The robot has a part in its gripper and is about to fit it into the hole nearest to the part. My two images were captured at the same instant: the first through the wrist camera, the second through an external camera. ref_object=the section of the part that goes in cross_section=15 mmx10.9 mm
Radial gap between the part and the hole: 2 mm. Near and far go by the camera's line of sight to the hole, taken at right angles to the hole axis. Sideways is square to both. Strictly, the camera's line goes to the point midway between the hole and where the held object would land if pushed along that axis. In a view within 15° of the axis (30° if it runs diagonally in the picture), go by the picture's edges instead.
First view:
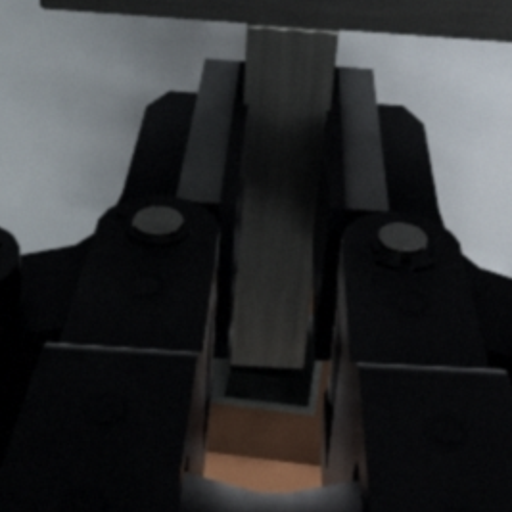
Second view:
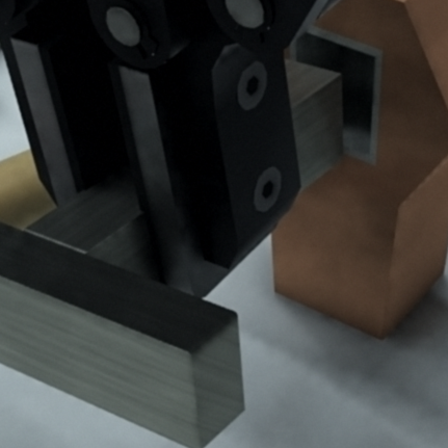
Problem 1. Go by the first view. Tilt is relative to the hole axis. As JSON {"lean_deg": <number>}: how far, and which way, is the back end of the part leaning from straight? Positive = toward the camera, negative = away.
{"lean_deg": 4}

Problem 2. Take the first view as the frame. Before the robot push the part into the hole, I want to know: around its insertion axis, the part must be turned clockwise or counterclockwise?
Clockwise
